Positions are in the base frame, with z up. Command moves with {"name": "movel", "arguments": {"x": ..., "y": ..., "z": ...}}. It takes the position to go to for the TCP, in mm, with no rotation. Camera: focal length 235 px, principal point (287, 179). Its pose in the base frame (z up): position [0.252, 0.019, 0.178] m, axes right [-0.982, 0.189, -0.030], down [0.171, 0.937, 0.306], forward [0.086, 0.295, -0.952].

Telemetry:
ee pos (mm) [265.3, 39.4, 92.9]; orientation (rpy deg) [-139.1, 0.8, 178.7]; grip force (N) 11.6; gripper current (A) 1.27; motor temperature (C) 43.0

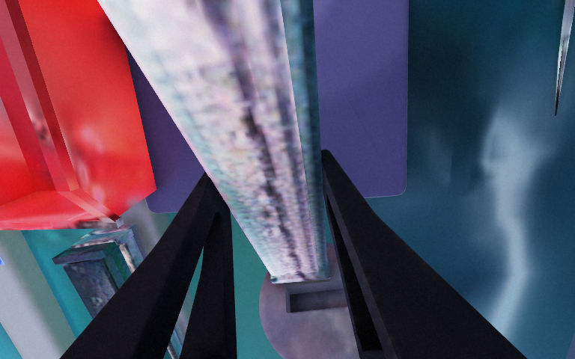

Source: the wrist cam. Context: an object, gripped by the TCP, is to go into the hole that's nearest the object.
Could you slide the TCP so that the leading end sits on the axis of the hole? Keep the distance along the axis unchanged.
{"name": "movel", "arguments": {"x": 256.9, "y": 46.8, "z": 106.1}}

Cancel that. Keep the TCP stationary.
{"name": "movel", "arguments": {"x": 265.3, "y": 39.4, "z": 92.9}}
